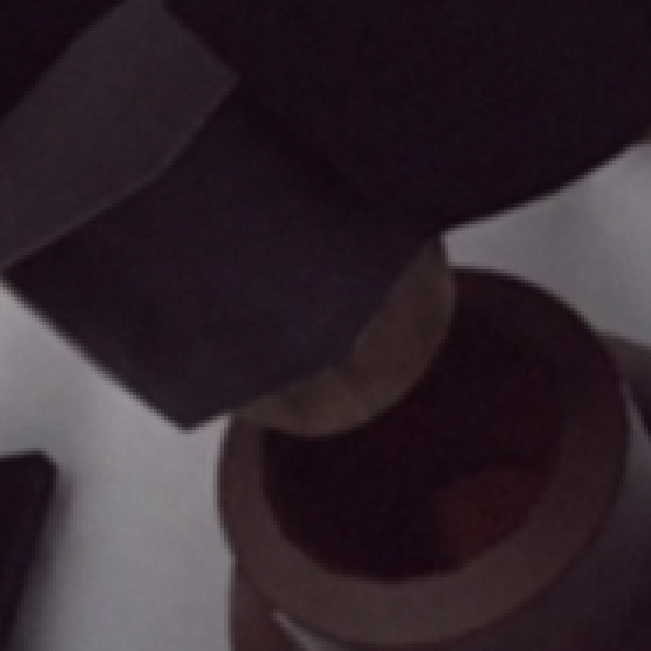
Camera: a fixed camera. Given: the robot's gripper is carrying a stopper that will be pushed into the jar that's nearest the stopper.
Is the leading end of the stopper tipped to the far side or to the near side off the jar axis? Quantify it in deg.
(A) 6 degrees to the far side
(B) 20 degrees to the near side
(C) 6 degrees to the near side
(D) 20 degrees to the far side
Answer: C
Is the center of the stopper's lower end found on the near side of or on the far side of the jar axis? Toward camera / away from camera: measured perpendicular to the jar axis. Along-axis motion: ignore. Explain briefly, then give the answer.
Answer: Leading end at (349, 331), jar at (402, 427)
Gap along the axis ≈ 7.5 mm
Pushed straight in, it lands at (384, 386)
Its miss has a component of 43.7 px to the far side
Scale that way ≈ 9.88 px/mm
Offset = 43.7 / 9.88 = 4.4 mm
So: Far side
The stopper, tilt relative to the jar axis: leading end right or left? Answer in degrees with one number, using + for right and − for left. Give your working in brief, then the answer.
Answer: Leading end at (349, 331)
20 mm back along its center line: (195, 168)
If it were straight, that would be at (237, 155)
The difference has a component of 42.6 px left
At about 13.93 px/mm, that's 42.6 / 13.93 = 3.1 mm
Its back end leans asin(3.1 / 20) = 9° that way, so its leading end points right
So: 9
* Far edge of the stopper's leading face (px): (311, 269)
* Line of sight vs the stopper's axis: 52 degrees
